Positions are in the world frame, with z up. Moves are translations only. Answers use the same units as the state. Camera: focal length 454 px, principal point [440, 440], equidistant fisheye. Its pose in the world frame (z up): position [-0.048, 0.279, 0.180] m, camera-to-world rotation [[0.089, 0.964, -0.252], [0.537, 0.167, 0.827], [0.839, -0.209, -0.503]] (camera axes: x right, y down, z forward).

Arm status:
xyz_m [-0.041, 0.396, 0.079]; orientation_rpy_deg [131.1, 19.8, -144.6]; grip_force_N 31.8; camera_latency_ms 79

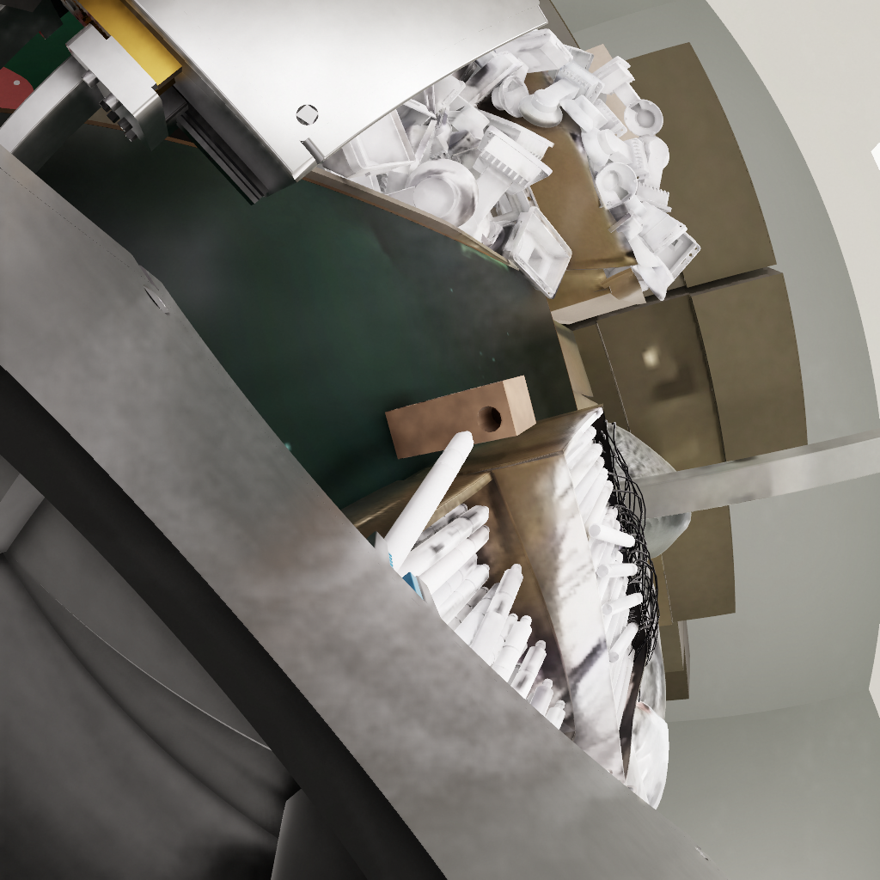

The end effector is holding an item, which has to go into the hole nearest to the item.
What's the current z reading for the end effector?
0.079
